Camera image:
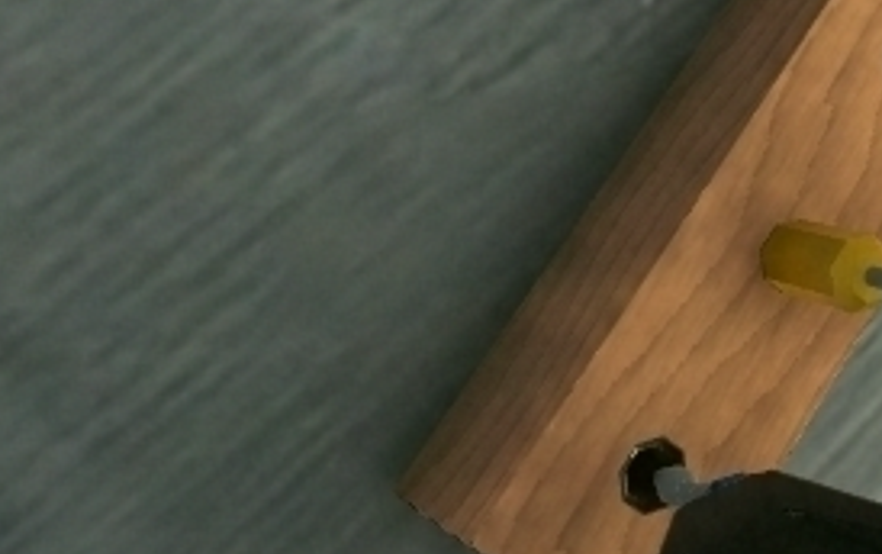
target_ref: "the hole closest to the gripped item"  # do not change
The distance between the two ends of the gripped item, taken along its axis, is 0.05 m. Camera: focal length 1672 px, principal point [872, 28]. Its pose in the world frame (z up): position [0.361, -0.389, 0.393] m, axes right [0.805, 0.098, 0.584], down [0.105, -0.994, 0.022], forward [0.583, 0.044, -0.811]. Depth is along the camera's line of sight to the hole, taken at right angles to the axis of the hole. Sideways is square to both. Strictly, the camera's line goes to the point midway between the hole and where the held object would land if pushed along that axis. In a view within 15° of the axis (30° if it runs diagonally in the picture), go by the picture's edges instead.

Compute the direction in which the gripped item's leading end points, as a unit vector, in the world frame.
[0.02, 0.01, -1.00]
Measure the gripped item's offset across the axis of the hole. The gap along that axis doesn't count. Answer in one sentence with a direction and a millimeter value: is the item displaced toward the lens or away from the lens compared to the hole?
It is displaced 2.7 mm toward the lens.
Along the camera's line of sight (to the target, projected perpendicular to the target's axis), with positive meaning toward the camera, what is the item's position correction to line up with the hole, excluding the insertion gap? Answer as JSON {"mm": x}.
{"mm": -2.7}
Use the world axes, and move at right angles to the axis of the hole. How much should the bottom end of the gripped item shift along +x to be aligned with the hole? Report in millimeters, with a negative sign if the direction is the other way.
2.3
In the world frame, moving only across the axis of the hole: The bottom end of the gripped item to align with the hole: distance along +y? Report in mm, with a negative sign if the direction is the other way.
-1.3
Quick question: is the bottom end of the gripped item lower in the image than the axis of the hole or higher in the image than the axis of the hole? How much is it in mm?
0.2 mm higher
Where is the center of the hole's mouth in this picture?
[653, 475]
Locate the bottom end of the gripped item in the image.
[658, 476]
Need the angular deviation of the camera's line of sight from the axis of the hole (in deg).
32
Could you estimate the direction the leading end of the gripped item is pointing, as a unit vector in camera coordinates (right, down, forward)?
[-0.57, -0.03, 0.82]
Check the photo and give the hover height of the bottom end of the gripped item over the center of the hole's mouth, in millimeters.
5.4
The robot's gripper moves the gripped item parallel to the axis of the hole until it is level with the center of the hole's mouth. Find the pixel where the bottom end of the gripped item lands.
[637, 465]
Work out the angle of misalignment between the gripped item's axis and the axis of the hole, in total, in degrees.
1
